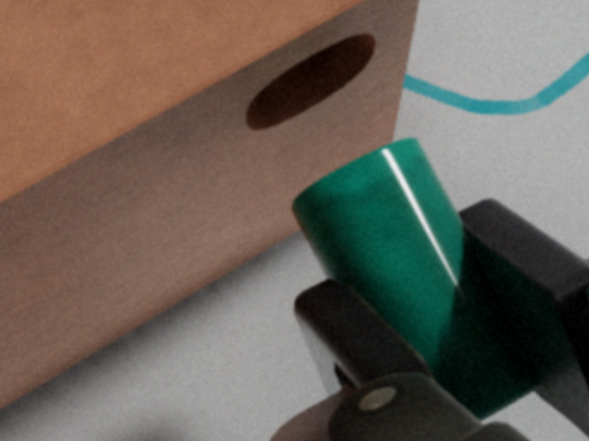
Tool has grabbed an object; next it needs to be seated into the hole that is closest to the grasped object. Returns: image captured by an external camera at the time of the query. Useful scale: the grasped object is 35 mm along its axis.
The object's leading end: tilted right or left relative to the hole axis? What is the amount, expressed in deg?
5 degrees right
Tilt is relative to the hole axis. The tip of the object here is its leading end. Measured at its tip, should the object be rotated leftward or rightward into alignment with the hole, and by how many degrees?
Leftward, 5°
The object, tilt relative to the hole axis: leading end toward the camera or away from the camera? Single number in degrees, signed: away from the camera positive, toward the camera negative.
-4
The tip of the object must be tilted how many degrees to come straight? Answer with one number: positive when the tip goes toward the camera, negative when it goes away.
-4°
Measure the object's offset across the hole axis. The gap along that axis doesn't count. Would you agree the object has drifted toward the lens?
No
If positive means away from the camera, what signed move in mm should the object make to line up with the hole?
-6.9 mm
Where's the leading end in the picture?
x=353, y=172
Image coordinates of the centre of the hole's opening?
x=311, y=82
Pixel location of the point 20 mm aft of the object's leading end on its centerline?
x=426, y=311
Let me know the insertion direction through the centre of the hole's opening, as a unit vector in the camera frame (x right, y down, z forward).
[-0.55, -0.78, 0.29]
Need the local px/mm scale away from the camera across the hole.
2.3
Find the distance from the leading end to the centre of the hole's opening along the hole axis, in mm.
11.2
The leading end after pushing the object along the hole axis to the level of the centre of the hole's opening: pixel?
x=308, y=102
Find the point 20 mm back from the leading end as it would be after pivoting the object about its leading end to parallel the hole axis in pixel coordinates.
x=438, y=302
